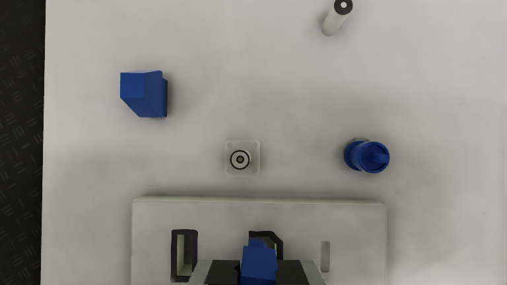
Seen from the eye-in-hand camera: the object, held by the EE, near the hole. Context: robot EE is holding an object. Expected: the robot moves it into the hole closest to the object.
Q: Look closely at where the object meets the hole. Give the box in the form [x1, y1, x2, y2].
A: [200, 165, 320, 285]
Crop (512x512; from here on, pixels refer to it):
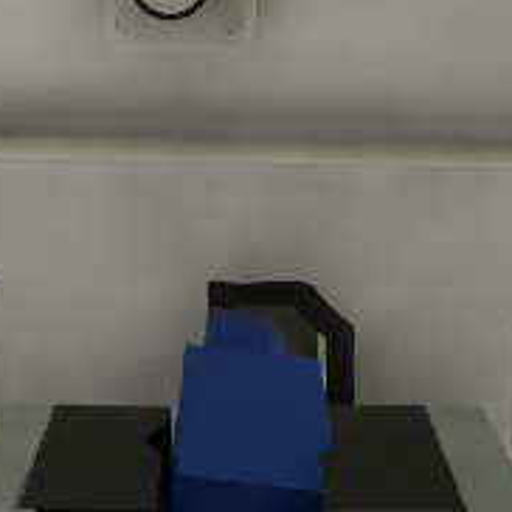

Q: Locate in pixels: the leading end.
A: (237, 388)

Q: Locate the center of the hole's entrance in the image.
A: (279, 392)

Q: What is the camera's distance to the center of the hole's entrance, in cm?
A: 11.4 cm

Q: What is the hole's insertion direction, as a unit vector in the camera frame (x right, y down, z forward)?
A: [0.02, 0.01, 1.00]

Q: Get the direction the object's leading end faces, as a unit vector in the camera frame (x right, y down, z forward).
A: [0.00, -0.13, 0.99]

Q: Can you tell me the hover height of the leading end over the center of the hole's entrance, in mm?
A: 6.9

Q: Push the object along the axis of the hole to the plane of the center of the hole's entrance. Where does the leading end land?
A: (238, 355)

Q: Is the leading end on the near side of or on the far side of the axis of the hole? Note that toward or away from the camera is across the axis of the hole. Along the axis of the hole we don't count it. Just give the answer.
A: Near side

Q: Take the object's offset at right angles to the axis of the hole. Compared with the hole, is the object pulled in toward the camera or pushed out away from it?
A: Pulled in

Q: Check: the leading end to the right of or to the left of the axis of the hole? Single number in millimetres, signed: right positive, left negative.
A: -4.3

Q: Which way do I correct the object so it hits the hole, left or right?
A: right

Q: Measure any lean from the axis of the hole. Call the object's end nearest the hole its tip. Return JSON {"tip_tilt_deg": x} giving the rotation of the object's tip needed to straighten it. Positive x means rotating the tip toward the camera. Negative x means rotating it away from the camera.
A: {"tip_tilt_deg": -8}

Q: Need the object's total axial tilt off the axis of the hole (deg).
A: 8
